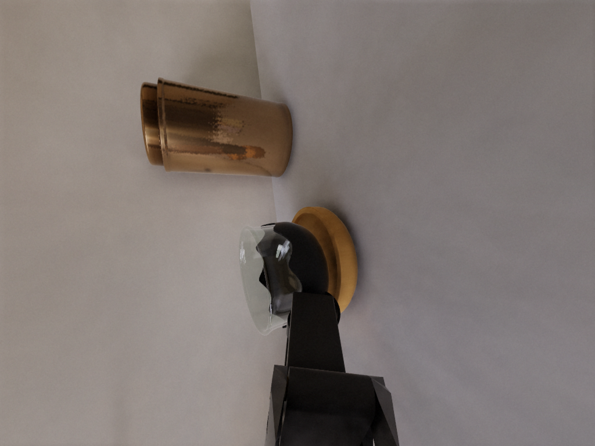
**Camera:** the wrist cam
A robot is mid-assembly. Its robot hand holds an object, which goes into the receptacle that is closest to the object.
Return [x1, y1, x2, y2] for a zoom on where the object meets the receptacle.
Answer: [190, 140, 420, 370]
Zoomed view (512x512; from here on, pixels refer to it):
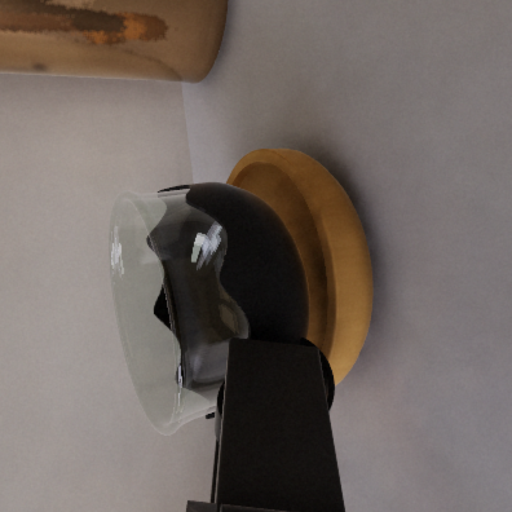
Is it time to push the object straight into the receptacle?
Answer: Not yet. Tilt the object's rear end 4.2° up in the image, pivoting on its leading end. Shift the object 3.3 mm up in the image and 9.3 mm away from the camera. Then slide it straight in.
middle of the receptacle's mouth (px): (262, 270)
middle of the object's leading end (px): (267, 279)
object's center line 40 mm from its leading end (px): (160, 303)
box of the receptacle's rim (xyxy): [219, 162, 326, 387]
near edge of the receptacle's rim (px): (324, 261)
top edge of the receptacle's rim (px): (247, 164)
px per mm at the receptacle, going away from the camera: 1.2
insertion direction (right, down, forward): [0.90, -0.05, 0.43]
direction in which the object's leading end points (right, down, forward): [0.89, -0.12, 0.44]
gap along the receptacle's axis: 3.3 mm
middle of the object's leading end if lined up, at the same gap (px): (255, 271)
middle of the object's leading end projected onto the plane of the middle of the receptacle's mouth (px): (275, 278)
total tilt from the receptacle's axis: 4.2°
